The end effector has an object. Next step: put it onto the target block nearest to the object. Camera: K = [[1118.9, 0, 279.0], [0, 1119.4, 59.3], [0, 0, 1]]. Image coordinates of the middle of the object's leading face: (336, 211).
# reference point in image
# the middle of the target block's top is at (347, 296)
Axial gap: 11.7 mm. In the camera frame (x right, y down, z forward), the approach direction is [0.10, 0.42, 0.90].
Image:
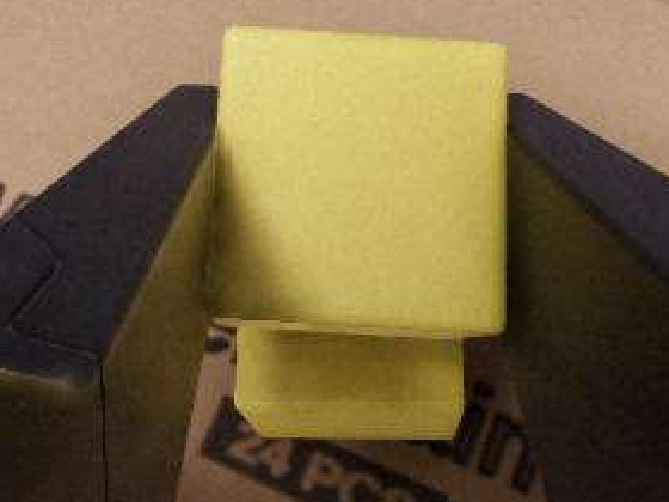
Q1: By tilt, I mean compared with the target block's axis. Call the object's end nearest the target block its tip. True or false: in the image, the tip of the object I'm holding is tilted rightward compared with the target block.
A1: False
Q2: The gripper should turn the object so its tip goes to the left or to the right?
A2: So the tip goes to the right.
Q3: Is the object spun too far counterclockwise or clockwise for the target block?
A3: Clockwise
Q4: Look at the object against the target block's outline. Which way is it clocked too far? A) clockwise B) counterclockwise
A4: A
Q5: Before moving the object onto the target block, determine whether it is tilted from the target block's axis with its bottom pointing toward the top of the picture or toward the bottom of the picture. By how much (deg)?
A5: Up, 10 degrees
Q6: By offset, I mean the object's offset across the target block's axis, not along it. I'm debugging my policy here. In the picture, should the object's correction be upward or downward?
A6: Downward
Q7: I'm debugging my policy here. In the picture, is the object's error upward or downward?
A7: Upward
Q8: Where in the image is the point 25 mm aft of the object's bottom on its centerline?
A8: (361, 174)
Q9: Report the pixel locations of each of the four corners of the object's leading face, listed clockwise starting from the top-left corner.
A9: (226, 88), (456, 103), (451, 340), (209, 325)
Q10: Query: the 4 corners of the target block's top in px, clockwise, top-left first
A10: (240, 190), (456, 188), (466, 414), (232, 412)
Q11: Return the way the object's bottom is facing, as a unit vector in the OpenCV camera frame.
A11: [-0.04, 0.26, 0.97]
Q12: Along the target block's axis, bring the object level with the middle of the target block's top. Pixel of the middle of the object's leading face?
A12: (341, 241)
